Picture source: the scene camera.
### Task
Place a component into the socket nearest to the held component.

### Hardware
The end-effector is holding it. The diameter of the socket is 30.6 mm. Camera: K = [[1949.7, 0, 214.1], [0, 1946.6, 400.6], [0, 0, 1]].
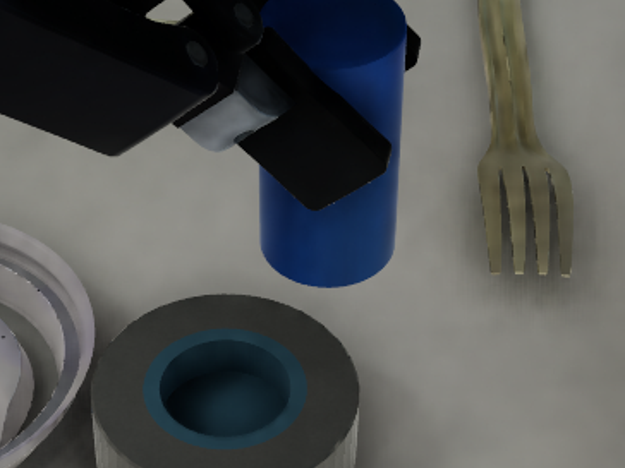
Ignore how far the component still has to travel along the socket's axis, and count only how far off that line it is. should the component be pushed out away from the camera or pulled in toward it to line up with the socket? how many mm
pulled in toward the camera, 8.0 mm
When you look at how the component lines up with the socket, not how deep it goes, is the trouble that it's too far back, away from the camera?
Yes
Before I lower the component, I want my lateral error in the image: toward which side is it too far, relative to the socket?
The right.
